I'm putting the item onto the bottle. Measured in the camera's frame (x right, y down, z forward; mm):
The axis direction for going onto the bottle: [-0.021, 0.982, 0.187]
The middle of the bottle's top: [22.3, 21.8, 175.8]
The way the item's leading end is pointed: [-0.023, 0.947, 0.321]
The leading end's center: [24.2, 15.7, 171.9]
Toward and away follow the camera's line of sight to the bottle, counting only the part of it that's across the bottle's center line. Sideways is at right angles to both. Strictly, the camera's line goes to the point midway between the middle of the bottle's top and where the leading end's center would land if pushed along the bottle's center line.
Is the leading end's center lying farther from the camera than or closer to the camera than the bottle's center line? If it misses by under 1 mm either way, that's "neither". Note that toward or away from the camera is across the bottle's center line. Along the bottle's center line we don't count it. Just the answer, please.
Closer

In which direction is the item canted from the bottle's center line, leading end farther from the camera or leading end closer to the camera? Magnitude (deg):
8° farther

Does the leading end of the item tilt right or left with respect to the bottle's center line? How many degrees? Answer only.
1° left

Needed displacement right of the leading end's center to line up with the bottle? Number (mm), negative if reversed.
-2
